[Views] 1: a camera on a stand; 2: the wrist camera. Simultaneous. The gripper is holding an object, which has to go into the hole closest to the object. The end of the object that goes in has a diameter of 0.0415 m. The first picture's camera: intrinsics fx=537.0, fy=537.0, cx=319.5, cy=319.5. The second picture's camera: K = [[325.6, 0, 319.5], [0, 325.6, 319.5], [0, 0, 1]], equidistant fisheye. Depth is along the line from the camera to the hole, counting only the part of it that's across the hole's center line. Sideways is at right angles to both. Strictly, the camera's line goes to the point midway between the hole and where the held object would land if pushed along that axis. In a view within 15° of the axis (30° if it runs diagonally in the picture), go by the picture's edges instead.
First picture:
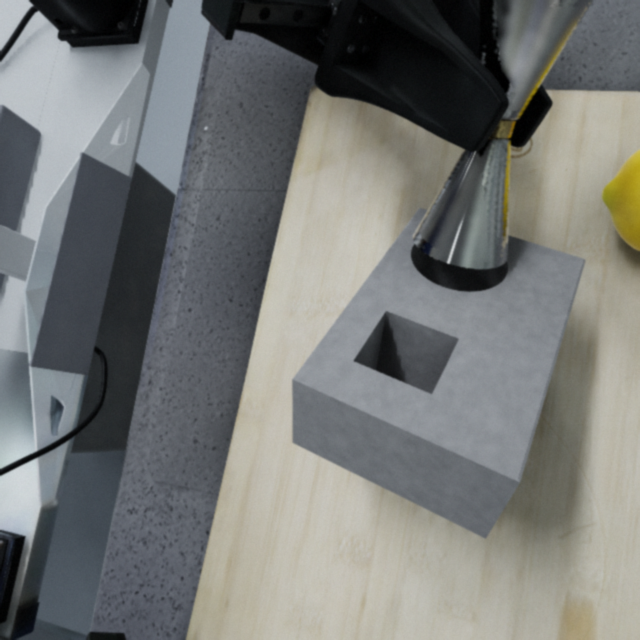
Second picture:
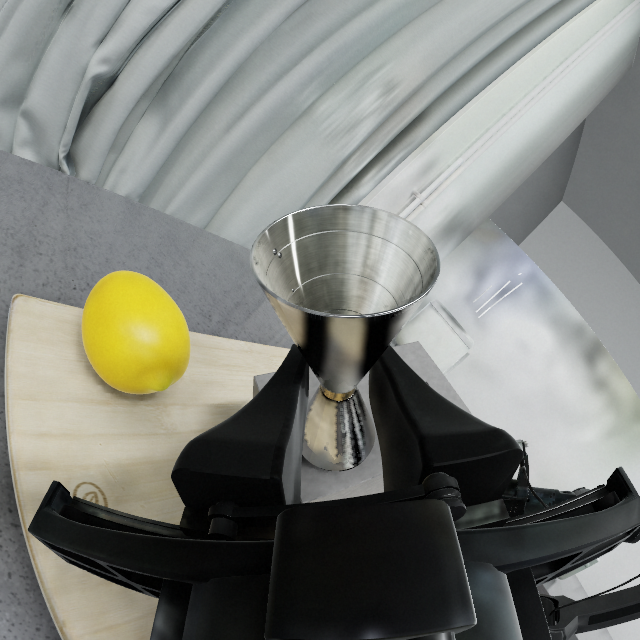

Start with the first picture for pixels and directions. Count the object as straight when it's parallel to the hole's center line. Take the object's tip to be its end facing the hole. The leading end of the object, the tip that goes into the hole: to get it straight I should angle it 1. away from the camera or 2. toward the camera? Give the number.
1
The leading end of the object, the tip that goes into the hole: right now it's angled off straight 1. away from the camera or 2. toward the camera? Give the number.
2
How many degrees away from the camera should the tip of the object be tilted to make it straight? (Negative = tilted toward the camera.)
12°
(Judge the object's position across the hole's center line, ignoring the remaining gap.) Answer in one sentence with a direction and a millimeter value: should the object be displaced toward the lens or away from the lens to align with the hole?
It should be displaced 1 mm toward the lens.
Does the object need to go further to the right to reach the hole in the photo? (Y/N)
Y
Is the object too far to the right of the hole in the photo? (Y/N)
N
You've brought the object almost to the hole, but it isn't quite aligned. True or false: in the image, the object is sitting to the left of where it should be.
True
